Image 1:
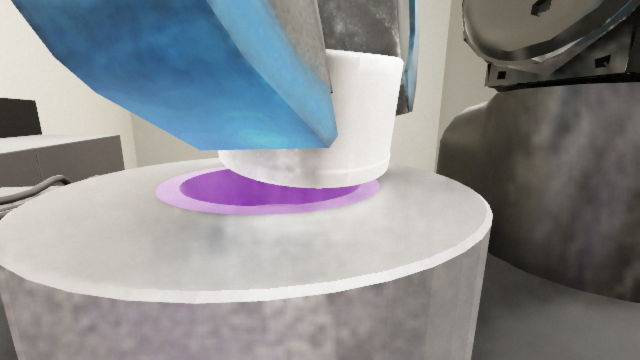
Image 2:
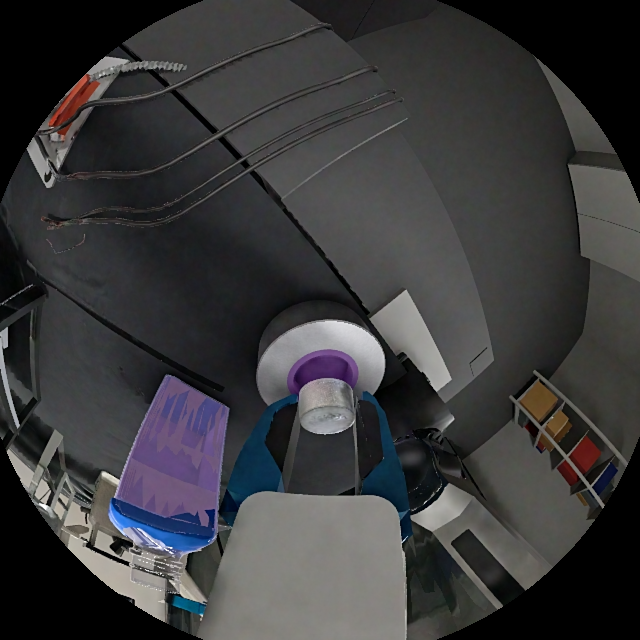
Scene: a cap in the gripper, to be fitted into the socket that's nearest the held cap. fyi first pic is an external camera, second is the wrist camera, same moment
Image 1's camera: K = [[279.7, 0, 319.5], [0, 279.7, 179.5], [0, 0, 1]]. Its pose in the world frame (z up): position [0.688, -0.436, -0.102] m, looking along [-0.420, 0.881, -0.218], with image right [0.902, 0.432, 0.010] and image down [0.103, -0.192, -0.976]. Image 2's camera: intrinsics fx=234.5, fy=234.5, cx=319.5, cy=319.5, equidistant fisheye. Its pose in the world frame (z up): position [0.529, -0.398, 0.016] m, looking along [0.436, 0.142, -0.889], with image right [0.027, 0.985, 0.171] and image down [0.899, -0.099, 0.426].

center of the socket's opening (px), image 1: (274, 179)
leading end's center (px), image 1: (305, 153)
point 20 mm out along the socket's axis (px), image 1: (272, 102)
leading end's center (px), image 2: (325, 395)
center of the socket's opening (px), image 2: (323, 380)
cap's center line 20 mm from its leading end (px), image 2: (327, 417)
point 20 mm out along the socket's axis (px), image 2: (328, 398)
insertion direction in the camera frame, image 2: [-0.17, -0.43, 0.89]
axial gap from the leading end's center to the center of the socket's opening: 7.6 mm
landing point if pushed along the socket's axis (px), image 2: (324, 389)
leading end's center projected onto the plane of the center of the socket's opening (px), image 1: (305, 183)
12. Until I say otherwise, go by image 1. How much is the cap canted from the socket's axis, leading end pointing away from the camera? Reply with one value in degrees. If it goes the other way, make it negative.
11
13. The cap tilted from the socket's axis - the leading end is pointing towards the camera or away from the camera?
away
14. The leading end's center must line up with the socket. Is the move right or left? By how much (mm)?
left, 8.0 mm
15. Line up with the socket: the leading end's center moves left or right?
left
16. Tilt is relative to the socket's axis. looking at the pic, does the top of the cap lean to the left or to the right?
right
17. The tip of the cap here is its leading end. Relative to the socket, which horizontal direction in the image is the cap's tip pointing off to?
Left
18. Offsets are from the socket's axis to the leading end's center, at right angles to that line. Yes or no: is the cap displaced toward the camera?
Yes
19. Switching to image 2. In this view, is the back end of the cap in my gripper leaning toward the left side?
Yes
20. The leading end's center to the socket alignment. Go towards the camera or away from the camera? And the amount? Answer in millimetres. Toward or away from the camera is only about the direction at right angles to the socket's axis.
towards, 9.2 mm
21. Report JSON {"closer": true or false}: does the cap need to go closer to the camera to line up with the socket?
{"closer": true}
